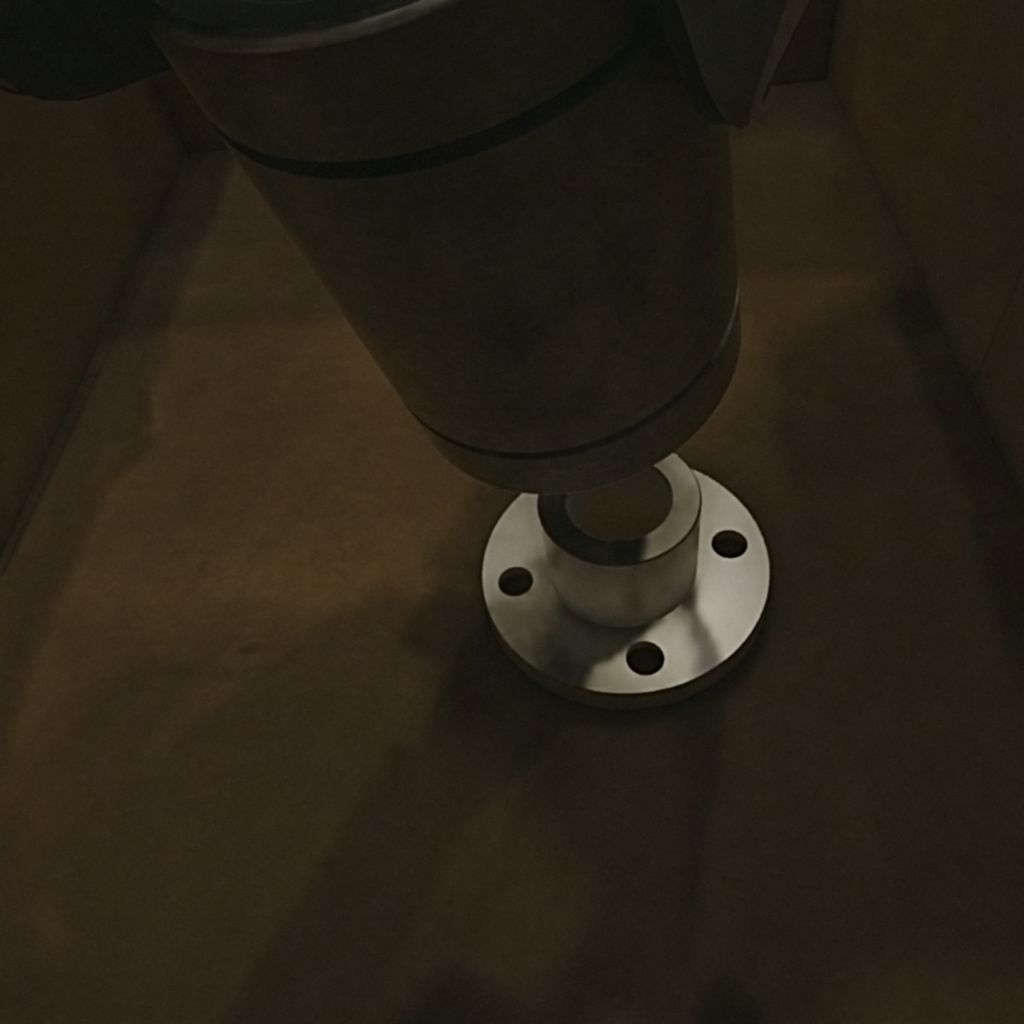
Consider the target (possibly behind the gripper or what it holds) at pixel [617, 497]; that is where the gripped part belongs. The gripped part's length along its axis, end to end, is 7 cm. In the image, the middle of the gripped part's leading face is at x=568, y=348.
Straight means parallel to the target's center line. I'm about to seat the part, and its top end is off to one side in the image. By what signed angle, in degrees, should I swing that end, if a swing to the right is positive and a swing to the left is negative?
8°

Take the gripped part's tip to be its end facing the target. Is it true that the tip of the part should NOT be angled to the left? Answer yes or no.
no

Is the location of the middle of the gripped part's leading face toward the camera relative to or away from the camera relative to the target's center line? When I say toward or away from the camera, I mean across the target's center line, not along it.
away

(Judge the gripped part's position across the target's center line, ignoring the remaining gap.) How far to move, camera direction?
8 mm toward the camera.

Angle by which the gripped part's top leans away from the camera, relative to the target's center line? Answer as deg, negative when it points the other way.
-11

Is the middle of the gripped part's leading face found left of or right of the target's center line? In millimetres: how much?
left, 6 mm

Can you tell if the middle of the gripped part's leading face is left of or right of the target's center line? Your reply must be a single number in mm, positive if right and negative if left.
-6
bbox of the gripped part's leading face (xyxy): [413, 223, 741, 497]
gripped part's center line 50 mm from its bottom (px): x=465, y=53
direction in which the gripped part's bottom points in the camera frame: [0.27, 0.44, 0.86]
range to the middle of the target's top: 14.7 cm
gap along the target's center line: 28 mm
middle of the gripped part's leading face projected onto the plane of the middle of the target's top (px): x=581, y=467
